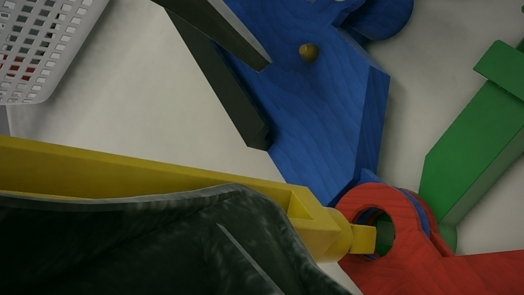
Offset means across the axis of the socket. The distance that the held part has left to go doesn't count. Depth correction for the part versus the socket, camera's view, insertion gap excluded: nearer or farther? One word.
nearer
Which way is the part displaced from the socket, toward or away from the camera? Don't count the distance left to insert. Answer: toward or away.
away
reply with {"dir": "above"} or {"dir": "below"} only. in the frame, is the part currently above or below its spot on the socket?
{"dir": "below"}
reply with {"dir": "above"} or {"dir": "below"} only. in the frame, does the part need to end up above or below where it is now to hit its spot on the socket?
{"dir": "above"}
